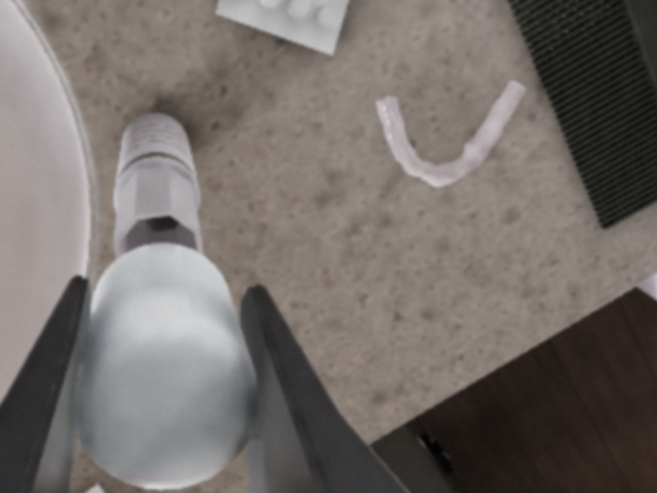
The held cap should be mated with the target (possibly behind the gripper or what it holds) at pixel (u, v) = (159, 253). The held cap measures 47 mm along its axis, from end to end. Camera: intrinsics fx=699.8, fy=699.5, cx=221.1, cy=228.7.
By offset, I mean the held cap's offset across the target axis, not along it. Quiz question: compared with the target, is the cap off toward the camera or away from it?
Toward it

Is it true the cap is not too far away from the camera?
Yes

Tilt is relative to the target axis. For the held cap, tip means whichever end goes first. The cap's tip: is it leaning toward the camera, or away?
away

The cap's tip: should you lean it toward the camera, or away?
toward
